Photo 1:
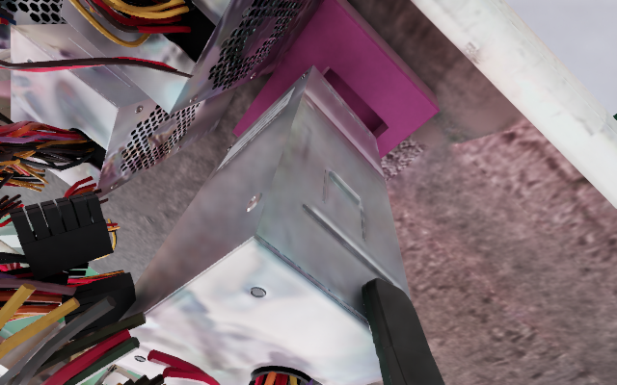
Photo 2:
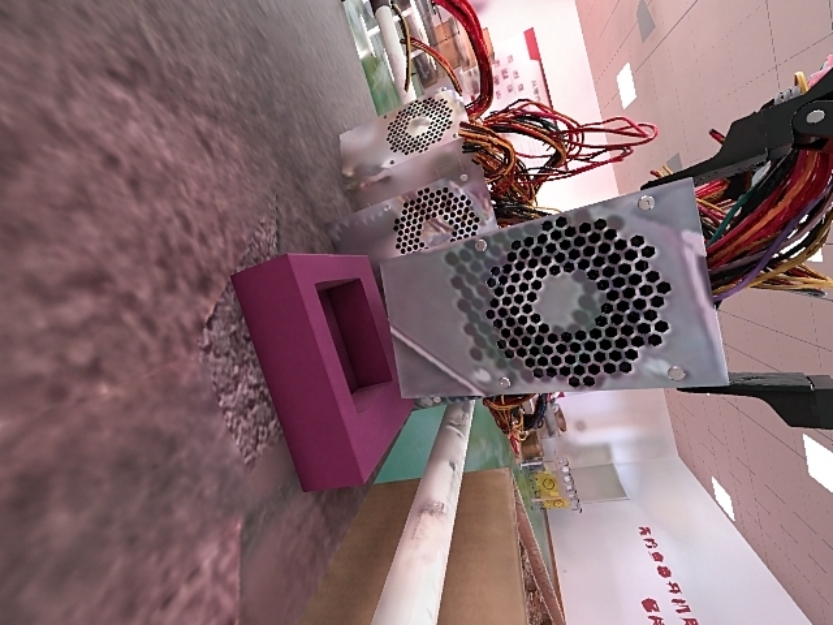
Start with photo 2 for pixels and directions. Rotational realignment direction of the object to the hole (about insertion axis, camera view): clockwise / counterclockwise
counterclockwise
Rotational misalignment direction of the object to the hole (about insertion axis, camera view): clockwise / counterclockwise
clockwise
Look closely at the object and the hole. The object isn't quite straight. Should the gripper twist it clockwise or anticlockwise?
anticlockwise
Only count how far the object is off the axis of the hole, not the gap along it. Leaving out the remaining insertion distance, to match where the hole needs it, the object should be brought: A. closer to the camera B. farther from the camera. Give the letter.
A
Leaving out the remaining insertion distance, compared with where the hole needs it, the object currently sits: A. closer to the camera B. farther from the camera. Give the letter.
B
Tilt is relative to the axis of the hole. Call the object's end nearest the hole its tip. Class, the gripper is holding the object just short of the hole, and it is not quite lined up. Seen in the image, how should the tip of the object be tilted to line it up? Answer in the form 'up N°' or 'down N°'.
down 6°
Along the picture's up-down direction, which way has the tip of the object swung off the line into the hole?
Upward
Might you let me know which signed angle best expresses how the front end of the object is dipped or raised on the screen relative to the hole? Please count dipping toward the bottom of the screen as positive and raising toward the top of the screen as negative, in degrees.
-6°
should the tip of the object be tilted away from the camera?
no
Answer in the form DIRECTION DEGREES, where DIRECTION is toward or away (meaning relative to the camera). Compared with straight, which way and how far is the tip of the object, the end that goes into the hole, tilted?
away 11
